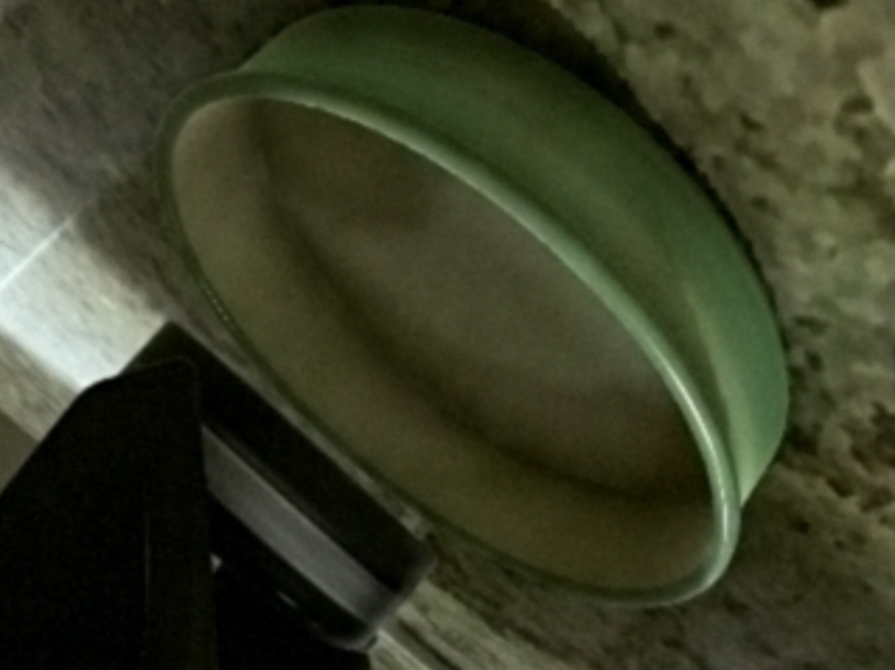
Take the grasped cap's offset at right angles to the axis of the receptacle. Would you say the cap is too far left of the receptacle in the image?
Yes
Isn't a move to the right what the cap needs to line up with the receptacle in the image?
Yes
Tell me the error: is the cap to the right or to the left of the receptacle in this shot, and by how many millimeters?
To the left, 4.2 millimeters
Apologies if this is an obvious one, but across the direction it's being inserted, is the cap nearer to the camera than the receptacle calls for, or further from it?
further
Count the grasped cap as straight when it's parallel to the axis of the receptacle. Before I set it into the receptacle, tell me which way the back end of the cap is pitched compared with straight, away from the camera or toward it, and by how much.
Away from the camera by 16°
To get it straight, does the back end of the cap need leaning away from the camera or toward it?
Toward the camera
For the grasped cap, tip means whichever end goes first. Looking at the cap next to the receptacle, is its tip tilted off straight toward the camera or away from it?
Its tip is tilted off toward the camera.
